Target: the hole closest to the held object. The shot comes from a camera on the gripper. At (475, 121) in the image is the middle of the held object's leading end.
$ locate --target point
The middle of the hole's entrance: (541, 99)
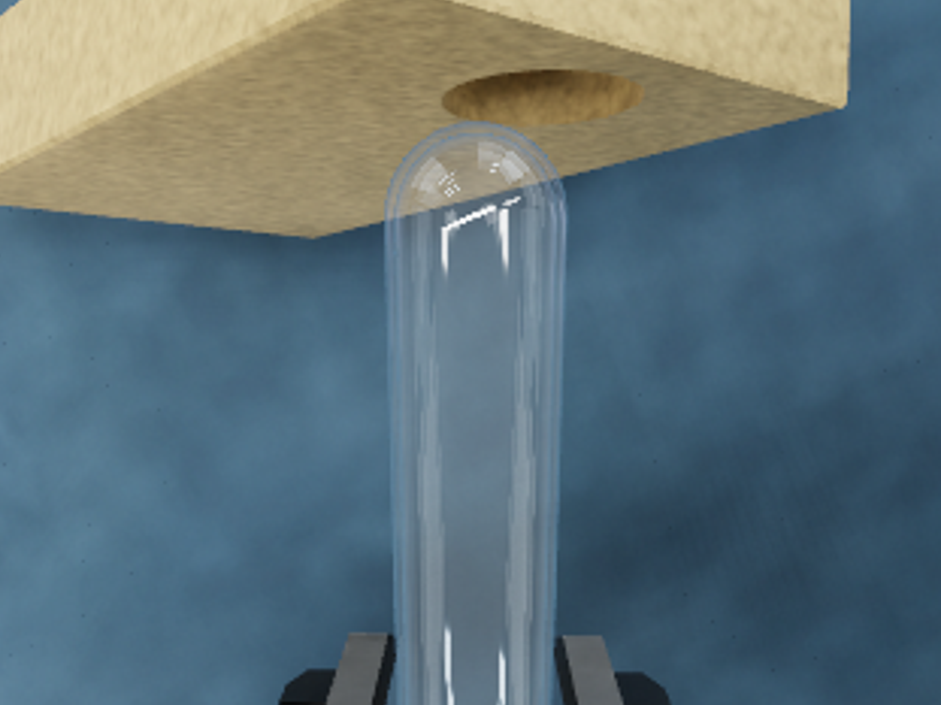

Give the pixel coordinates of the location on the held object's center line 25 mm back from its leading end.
(475, 363)
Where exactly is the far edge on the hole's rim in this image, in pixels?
(539, 125)
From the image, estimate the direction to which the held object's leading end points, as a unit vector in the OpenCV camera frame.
[-0.01, -0.92, -0.40]
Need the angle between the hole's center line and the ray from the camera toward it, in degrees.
75
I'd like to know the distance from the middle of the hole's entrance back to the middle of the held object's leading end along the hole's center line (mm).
3.0
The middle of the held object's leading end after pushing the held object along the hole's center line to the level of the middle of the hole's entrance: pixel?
(475, 91)
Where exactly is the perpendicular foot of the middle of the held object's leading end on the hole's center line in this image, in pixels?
(542, 129)
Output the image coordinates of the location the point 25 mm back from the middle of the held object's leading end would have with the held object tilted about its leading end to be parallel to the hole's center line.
(479, 368)
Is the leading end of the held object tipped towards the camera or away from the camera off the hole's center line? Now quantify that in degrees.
16° towards
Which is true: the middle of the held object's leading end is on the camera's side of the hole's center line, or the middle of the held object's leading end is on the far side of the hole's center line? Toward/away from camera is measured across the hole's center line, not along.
Camera's side
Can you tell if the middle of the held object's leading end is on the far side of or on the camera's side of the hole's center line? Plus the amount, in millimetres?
4.2 mm to the camera's side
